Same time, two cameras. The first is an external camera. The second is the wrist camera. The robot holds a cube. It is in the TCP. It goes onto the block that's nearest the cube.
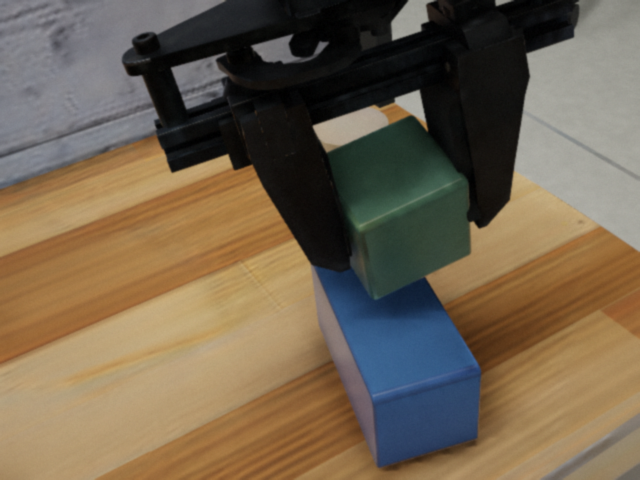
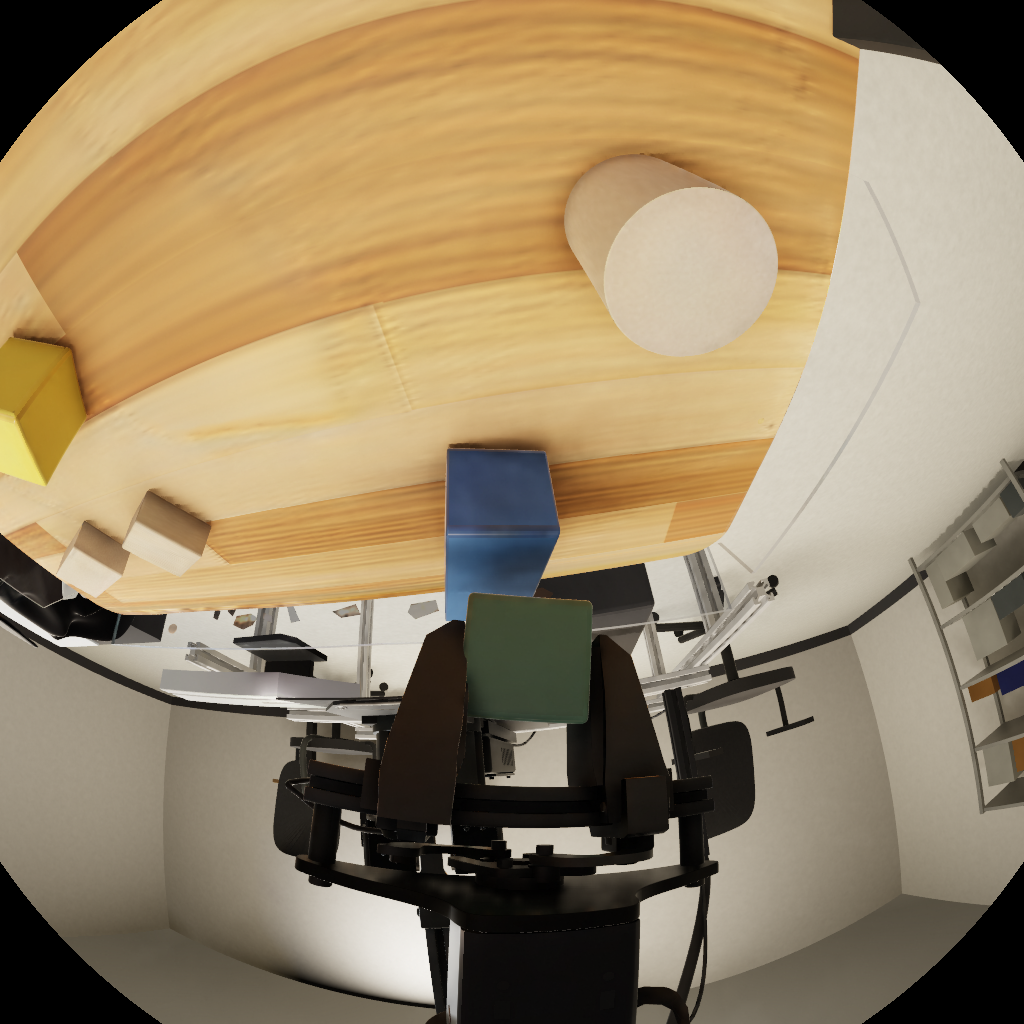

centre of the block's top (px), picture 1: (387,306)
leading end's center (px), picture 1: (398,242)
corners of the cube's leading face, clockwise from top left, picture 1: (328,230), (421,187), (473,255), (373,304)
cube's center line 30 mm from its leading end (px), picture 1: (387,169)
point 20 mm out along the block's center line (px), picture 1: (383,249)
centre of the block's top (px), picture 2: (492,586)
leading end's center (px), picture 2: (528,608)
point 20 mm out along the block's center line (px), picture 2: (497,649)
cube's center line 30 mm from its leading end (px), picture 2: (520,718)
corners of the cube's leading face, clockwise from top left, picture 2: (468,590), (593,599), (574,621), (475,613)
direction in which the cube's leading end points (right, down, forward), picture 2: [0.08, -0.90, 0.42]
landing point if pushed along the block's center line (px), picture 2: (523,569)
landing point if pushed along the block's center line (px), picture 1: (400,275)
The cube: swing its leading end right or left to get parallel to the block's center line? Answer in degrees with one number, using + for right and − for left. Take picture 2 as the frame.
-9.6
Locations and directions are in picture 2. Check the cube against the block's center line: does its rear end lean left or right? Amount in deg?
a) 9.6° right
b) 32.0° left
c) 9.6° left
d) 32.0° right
c
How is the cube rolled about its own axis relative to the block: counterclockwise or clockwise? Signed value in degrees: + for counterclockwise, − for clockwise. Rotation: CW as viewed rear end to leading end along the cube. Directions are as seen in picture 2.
+6.8
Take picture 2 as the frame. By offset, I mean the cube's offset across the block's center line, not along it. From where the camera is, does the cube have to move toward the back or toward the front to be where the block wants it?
back
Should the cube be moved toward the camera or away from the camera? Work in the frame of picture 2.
away from the camera
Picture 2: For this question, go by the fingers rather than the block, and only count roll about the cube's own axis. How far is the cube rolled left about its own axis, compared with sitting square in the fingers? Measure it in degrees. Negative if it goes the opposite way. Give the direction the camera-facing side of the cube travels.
+7.2
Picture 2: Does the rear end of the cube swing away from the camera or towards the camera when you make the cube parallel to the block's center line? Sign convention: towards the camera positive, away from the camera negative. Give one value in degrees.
+10.3
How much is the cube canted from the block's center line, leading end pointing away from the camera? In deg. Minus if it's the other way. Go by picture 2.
-10.3
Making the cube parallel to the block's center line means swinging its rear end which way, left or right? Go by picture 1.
right
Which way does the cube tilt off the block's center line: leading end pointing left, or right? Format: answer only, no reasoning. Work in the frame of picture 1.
right
